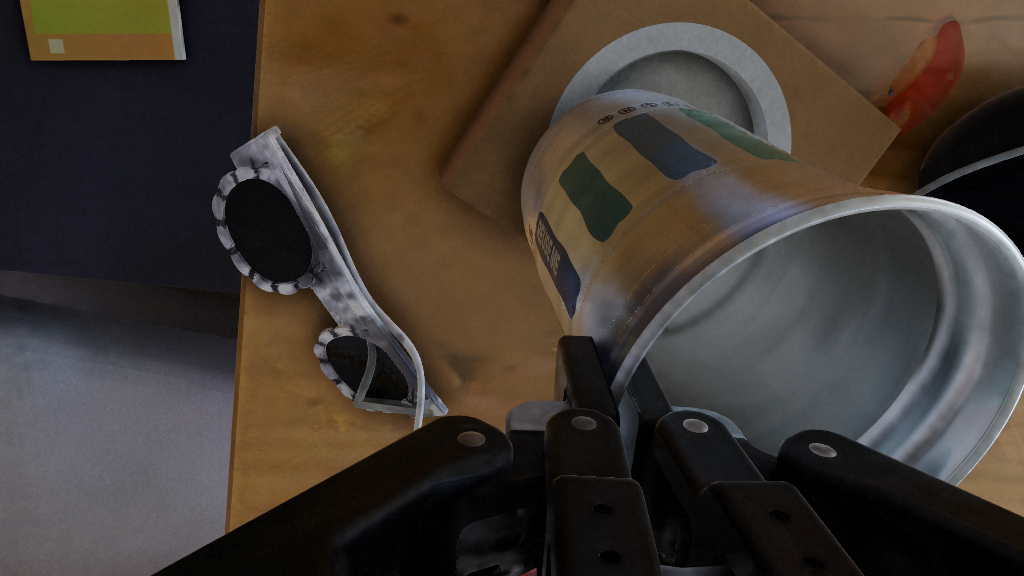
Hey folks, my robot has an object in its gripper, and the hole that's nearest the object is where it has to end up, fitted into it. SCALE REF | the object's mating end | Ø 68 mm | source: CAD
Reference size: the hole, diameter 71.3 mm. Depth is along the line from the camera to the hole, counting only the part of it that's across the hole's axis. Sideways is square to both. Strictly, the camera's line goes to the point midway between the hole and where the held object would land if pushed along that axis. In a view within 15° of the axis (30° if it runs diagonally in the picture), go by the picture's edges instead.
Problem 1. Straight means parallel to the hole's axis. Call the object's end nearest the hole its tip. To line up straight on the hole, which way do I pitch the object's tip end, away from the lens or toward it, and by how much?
Away from the lens, 8°
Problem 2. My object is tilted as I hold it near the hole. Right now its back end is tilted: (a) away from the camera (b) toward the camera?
a
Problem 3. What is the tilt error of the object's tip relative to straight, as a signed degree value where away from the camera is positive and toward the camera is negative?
-8°
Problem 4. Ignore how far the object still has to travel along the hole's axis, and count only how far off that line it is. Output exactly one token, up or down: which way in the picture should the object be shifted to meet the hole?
up
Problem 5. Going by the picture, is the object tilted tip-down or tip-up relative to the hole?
tip-up
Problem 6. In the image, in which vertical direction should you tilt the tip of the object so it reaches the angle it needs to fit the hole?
Down
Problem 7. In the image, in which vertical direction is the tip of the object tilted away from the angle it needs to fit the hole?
Up
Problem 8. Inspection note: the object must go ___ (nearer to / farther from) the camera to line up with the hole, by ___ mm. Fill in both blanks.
Farther from, 15 mm
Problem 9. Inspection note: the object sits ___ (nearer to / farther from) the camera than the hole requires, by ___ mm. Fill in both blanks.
Nearer to, 15 mm
